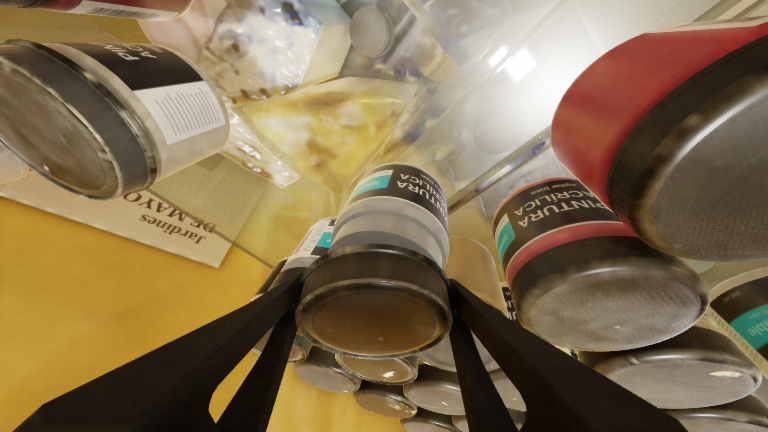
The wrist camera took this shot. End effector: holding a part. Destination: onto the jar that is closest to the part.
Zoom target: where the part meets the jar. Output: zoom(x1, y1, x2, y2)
zoom(280, 180, 500, 400)
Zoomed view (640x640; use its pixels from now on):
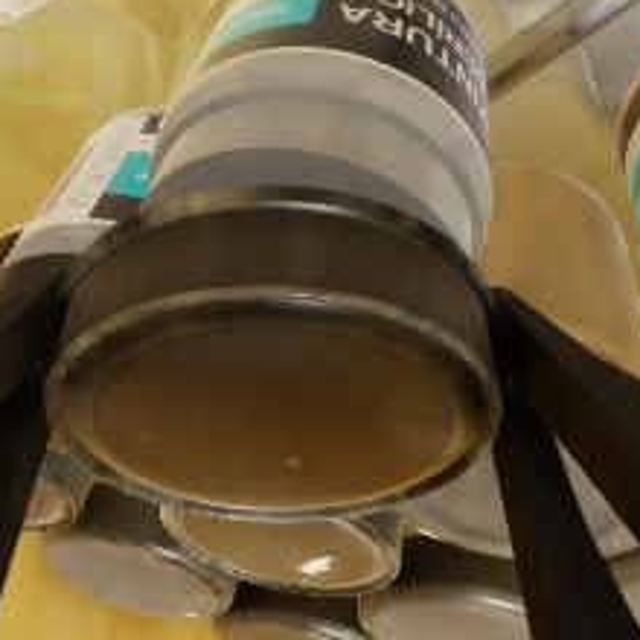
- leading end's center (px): x=277, y=338
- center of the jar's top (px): x=295, y=280
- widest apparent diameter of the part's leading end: 437 px
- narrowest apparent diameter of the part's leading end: 257 px
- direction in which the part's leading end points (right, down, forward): [0.01, -0.61, 0.79]
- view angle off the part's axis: 57 degrees
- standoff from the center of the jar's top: 12 mm
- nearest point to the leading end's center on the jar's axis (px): x=282, y=335
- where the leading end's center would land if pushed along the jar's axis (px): x=291, y=282
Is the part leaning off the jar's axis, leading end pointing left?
yes
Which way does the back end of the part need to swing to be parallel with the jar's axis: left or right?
left
